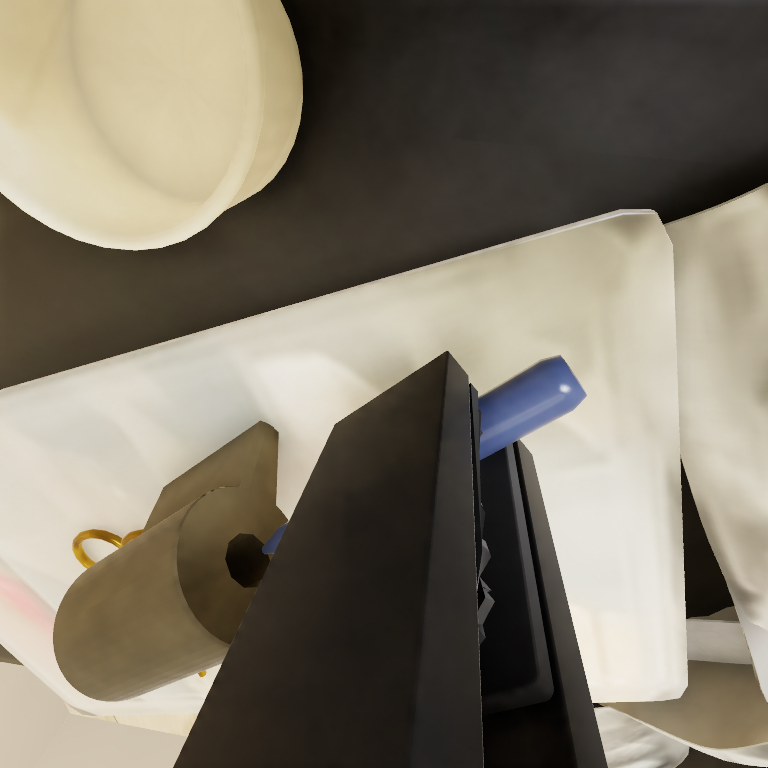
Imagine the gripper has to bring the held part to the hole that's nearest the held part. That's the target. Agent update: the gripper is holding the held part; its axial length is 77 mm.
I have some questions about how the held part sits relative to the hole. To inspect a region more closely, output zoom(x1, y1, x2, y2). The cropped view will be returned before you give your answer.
zoom(210, 490, 320, 600)
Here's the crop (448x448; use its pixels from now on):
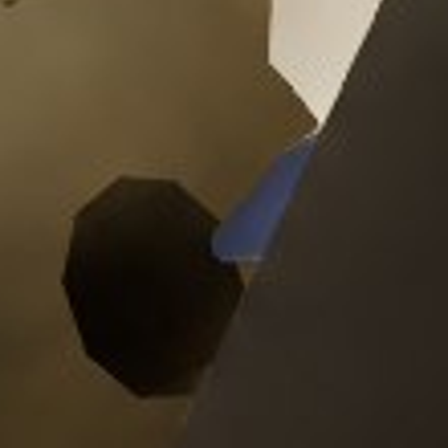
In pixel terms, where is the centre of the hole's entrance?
(157, 284)
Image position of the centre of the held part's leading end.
(224, 245)
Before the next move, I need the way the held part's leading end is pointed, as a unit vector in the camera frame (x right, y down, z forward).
[-0.76, 0.52, 0.39]
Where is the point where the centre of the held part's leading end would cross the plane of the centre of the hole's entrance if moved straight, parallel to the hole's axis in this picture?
(201, 256)
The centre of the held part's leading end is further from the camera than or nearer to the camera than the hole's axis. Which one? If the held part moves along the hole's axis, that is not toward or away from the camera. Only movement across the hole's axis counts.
Further
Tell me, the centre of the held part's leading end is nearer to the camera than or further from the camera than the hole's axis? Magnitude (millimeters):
Further, 3.7 mm
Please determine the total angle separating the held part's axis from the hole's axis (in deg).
2 deg
